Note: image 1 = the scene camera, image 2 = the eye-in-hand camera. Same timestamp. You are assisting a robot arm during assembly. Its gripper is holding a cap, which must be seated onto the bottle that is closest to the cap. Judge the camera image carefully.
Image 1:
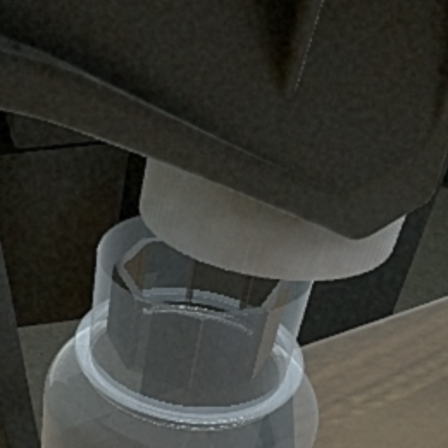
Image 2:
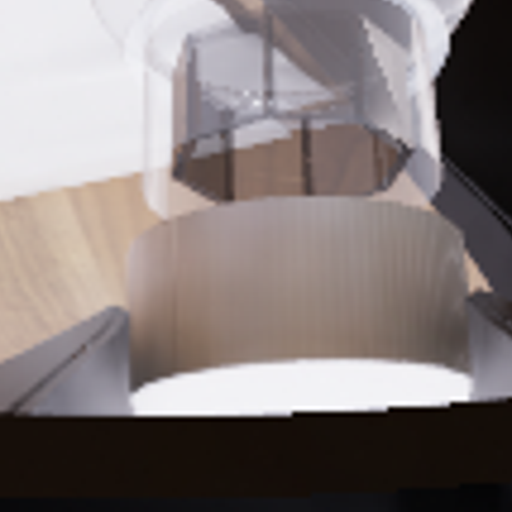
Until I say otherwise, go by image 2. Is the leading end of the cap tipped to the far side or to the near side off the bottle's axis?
near side
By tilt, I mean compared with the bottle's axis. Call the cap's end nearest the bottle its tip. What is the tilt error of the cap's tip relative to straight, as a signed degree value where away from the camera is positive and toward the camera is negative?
-3°
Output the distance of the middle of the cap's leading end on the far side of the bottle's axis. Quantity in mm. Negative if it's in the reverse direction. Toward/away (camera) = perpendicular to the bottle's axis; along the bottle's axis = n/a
10.1
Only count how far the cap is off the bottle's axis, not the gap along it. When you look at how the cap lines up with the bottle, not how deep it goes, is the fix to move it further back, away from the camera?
No
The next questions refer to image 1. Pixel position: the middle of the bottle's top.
(200, 272)
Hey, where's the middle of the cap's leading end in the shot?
(261, 220)
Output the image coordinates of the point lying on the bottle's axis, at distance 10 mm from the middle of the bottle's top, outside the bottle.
(212, 212)
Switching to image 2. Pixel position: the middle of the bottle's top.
(290, 166)
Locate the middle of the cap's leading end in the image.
(295, 255)
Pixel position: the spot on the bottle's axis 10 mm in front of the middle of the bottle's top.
(293, 250)
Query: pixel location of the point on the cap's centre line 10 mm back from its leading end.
(299, 339)
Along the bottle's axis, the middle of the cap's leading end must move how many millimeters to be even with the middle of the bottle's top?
6.4 mm
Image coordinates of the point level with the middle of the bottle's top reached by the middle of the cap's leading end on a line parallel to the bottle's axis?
(293, 204)
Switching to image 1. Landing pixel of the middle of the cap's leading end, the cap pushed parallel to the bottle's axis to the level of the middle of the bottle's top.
(253, 257)
